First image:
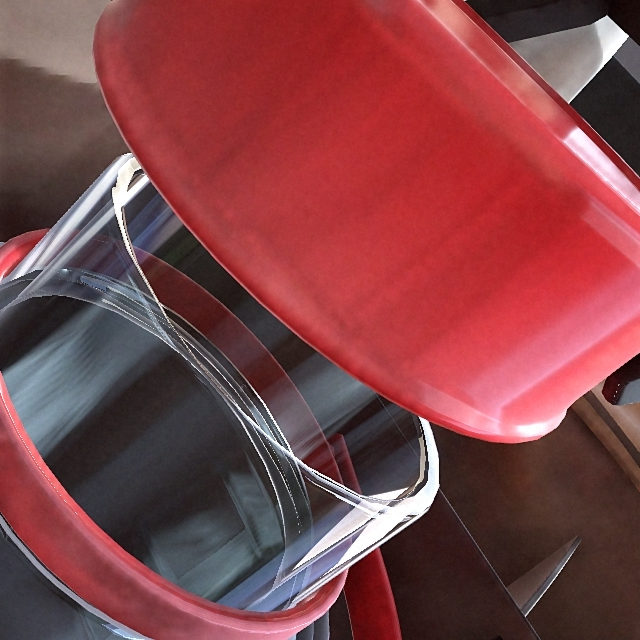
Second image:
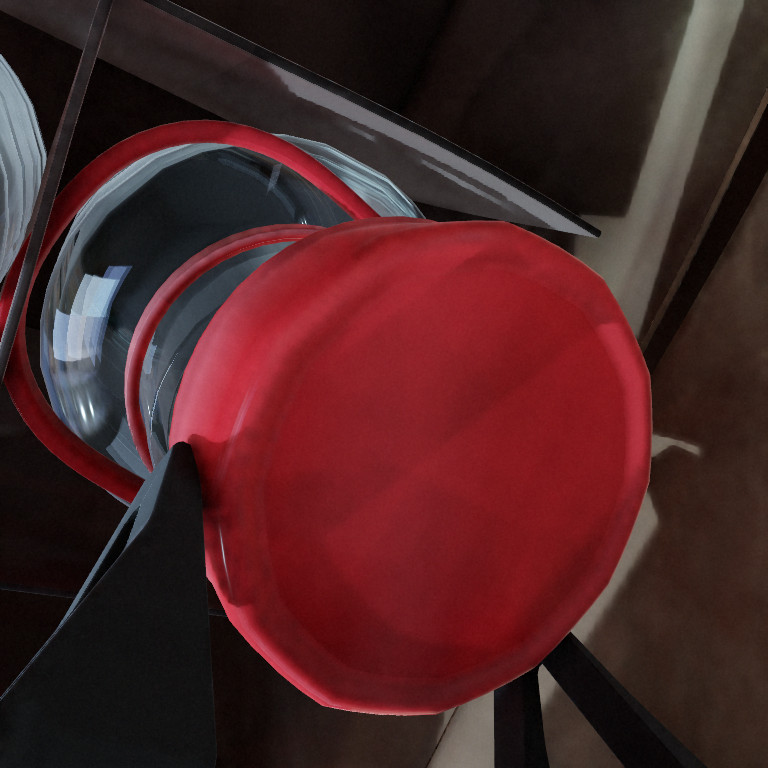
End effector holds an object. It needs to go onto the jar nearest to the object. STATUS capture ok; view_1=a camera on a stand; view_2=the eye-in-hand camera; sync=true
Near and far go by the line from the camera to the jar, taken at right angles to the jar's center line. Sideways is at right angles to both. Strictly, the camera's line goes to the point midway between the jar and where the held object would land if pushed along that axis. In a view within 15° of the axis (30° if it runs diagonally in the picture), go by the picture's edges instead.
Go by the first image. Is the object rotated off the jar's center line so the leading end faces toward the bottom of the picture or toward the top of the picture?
Down
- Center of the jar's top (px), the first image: [295, 316]
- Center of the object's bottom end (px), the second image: [392, 438]
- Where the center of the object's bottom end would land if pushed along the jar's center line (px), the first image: [255, 295]
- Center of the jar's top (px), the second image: [327, 432]
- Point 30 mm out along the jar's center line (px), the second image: [362, 481]
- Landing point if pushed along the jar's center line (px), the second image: [356, 398]
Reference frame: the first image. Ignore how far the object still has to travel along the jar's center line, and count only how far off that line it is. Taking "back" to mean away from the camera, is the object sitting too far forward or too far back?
too far forward
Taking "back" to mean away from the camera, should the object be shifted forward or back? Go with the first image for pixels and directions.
back
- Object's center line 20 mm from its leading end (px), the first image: [428, 125]
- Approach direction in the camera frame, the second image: [-0.37, -0.35, 0.86]
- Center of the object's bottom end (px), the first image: [356, 203]
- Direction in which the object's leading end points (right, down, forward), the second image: [-0.44, -0.19, 0.88]
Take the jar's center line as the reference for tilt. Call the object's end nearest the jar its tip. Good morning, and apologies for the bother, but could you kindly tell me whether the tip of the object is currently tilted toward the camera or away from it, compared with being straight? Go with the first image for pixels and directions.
Away
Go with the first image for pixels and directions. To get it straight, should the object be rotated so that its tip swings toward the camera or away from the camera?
Toward the camera
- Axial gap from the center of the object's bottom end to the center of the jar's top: 28.2 mm
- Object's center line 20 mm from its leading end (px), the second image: [432, 461]
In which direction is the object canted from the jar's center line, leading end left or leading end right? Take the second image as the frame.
Left
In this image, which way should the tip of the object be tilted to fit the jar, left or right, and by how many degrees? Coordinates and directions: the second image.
Right, 9 degrees
